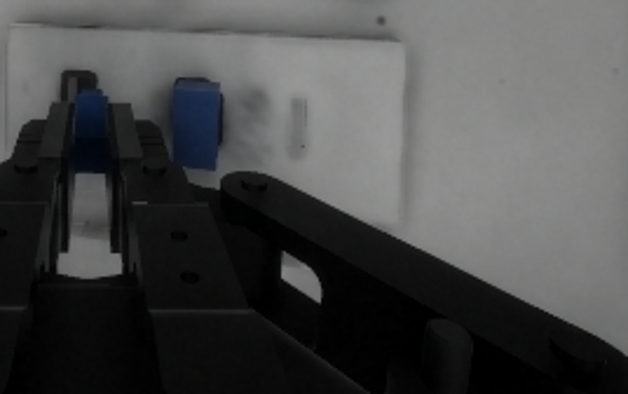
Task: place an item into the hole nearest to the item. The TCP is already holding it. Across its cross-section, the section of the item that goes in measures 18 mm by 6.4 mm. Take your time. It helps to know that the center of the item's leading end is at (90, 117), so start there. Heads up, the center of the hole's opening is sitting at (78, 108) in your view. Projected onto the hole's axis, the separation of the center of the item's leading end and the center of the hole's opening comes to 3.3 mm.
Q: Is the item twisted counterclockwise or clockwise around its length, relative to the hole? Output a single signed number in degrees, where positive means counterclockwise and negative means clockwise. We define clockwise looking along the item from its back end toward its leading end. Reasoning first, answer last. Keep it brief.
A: Across its leading end, its midline runs from (80, 116) to (101, 117)
Matched to the hole, that would run from (80, 117) to (101, 117)
So it's rolled about 2° clockwise
Answer: -2
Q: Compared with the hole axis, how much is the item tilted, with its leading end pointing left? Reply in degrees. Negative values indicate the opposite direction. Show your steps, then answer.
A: Leading end at (90, 117)
20 mm back along its center line: (90, 144)
If it were straight, that would be at (72, 133)
The difference has a component of 17.5 px right
At about 3.58 px/mm, that's 17.5 / 3.58 = 4.9 mm
Its back end leans asin(4.9 / 20) = 14° that way, so its leading end points left
Answer: +14
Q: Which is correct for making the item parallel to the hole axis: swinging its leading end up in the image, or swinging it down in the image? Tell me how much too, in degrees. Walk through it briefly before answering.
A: Leading end at (90, 117)
20 mm back along its center line: (90, 144)
If it were straight, that would be at (72, 133)
The difference has a component of 10.5 px down in the image
At about 3.69 px/mm, that's 10.5 / 3.69 = 2.8 mm
Its back end leans asin(2.8 / 20) = 8° that way, so its leading end points up in the image
Answer: 8° down
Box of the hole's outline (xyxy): [66, 76, 90, 140]
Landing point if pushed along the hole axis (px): (93, 114)
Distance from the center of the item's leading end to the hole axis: 5.1 mm
